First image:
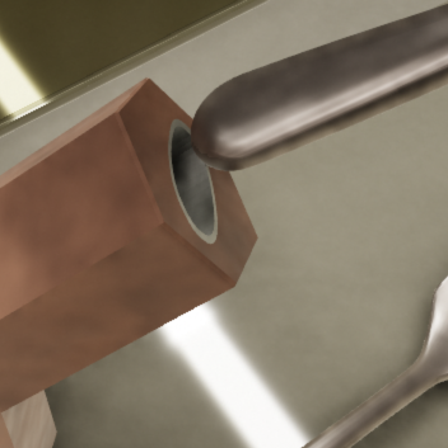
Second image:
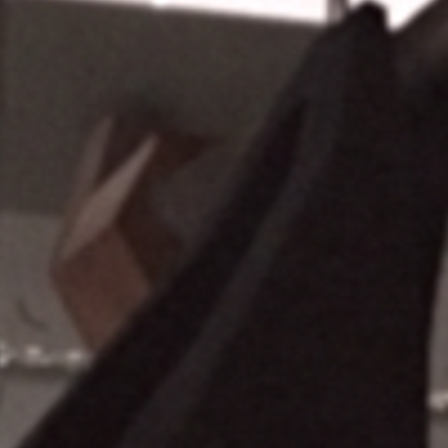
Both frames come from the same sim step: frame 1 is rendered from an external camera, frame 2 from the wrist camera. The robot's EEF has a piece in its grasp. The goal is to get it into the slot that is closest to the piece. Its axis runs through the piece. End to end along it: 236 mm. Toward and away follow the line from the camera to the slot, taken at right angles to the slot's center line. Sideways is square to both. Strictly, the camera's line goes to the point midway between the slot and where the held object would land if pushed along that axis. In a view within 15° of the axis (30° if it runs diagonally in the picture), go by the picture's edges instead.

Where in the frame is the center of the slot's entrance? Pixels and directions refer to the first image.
(192, 178)
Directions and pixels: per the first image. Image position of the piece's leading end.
(191, 141)
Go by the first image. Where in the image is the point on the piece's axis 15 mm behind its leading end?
(284, 104)
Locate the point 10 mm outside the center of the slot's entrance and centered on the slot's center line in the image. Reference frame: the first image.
(246, 145)
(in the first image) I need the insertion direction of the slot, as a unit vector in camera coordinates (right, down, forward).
[-0.75, 0.41, 0.51]
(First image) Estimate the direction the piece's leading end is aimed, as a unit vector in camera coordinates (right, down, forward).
[-0.86, 0.29, 0.42]
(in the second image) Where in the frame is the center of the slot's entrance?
(210, 221)
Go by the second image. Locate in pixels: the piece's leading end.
(191, 225)
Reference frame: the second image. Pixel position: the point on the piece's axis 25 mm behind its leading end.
(260, 167)
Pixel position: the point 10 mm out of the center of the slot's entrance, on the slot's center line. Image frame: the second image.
(231, 208)
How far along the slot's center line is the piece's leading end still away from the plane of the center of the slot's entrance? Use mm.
2.7 mm
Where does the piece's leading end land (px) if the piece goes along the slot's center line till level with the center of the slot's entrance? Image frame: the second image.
(186, 228)
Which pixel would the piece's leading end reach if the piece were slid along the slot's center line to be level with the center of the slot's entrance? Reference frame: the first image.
(177, 150)
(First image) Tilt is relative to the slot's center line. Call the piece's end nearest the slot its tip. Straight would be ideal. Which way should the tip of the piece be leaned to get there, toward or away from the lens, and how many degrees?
Away from the lens, 5°
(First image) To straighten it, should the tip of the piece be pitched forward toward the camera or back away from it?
The tip should be pitched back away from the camera.
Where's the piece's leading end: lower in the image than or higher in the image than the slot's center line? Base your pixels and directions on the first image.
higher
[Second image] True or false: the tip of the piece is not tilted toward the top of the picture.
True
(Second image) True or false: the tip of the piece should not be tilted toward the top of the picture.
False
